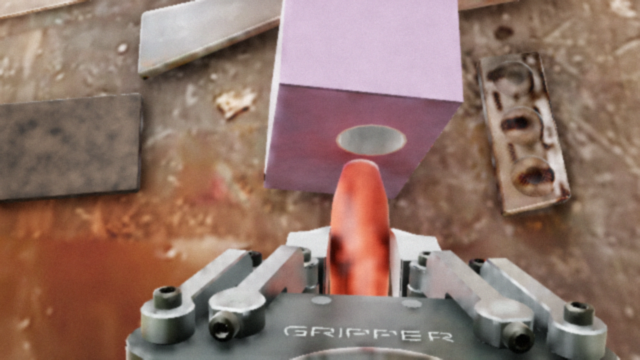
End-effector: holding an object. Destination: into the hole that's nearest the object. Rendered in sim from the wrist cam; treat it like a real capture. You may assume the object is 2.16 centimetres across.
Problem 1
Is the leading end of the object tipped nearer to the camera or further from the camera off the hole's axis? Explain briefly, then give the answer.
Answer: If it were straight, the object would be seen about 66° from end-on
It's seen about 58° from end-on
Its tail end leans 66 - 58 = 8° nearer to the camera, so its leading end points further from the camera
=> Further
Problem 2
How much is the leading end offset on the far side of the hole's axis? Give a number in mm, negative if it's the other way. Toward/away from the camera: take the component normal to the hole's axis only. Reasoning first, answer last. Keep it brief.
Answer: Leading end at (360, 169), hole at (371, 141)
Gap along the axis ≈ 6.0 mm
Pushed straight in, it lands at (360, 155)
Its miss has a component of 14.2 px further from the camera
Scale that way ≈ 1.12 px/mm
Offset = 14.2 / 1.12 = 12.7 mm
=> +12.7
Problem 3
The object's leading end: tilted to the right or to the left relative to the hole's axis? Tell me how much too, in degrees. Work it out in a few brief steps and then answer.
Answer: Leading end at (360, 169)
30 mm back along its center line: (359, 238)
If it were straight, that would be at (359, 243)
The difference has a component of 0.0 px to the left
At about 2.72 px/mm, that's 0.0 / 2.72 = 0.0 mm
Its tail end leans asin(0.0 / 30) = 0° that way
=> 0 degrees
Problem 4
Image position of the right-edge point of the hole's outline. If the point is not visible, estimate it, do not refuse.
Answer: (404, 141)
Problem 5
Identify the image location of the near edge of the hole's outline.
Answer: (371, 125)
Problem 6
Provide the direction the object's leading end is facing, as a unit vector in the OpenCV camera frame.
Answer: [0.05, -0.85, 0.52]
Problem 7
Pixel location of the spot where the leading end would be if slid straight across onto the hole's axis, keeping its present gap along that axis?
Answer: (371, 155)
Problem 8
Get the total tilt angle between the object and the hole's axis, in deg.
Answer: 9 degrees
